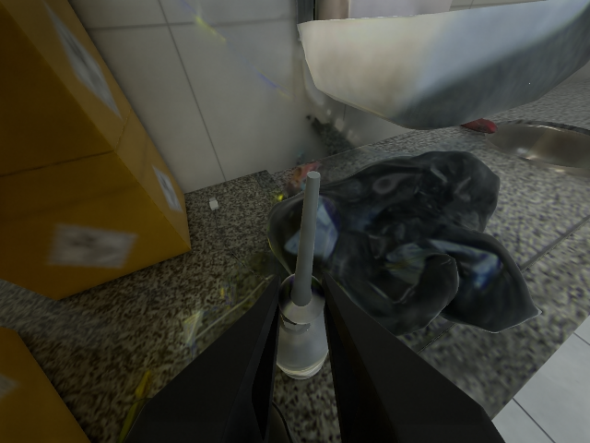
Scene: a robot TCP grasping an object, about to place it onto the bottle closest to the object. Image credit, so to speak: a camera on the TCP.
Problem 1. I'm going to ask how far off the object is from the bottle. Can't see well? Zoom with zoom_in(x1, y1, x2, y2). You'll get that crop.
zoom_in(220, 200, 400, 380)
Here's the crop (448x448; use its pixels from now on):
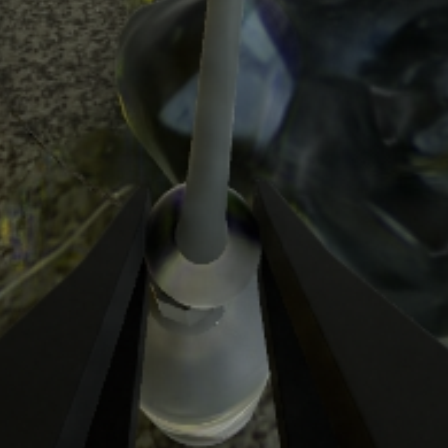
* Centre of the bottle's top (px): (184, 268)
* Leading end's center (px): (203, 250)
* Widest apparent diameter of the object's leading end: 111 px
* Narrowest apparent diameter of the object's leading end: 102 px
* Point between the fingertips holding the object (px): (201, 204)
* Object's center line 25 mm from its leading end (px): (201, 235)
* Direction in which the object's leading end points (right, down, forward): [0.04, 0.49, 0.87]
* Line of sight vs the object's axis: 7°
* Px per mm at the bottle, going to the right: 3.8
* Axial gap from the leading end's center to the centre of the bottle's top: 11.5 mm
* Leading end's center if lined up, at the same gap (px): (182, 252)
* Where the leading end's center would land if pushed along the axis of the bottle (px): (203, 267)
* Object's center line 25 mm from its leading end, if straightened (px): (200, 204)

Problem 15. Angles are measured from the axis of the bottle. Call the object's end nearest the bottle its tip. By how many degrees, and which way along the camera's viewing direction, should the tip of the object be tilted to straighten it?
14° toward the camera

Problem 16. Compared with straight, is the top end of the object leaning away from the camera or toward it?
Toward
